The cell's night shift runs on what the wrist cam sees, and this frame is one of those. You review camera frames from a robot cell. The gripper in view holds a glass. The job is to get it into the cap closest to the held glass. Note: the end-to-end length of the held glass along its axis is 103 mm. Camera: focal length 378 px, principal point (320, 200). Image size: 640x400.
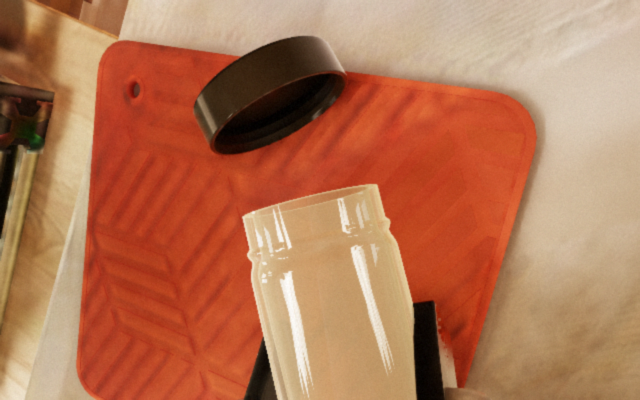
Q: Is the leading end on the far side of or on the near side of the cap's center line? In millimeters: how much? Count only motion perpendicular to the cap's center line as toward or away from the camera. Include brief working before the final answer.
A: Leading end at (310, 201), cap at (281, 117)
Gap along the axis ≈ 28.4 mm
Pushed straight in, it lands at (270, 126)
Its miss has a component of 2.6 px to the far side
Scale that way ≈ 0.94 px/mm
Offset = 2.6 / 0.94 = 2.8 mm
Answer: far side, 2.8 mm
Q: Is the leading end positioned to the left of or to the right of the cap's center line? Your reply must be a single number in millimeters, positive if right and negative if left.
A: -4.5
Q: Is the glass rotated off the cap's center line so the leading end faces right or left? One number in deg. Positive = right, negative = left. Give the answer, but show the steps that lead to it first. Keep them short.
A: Leading end at (310, 201)
50 mm back along its center line: (346, 354)
If it were straight, that would be at (384, 340)
The difference has a component of 39.6 px left
At about 3.15 px/mm, that's 39.6 / 3.15 = 12.6 mm
Its tail end leans asin(12.6 / 50) = 15° that way, so its leading end points right
Answer: 15
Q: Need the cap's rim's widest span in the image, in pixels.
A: 147 px
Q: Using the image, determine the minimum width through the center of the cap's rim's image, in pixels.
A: 47 px
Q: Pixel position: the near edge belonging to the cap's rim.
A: (269, 92)
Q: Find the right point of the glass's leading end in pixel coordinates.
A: (376, 185)
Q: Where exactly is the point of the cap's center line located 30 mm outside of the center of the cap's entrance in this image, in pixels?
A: (324, 198)
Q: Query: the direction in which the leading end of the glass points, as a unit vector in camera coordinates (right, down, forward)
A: [-0.23, -0.97, 0.07]
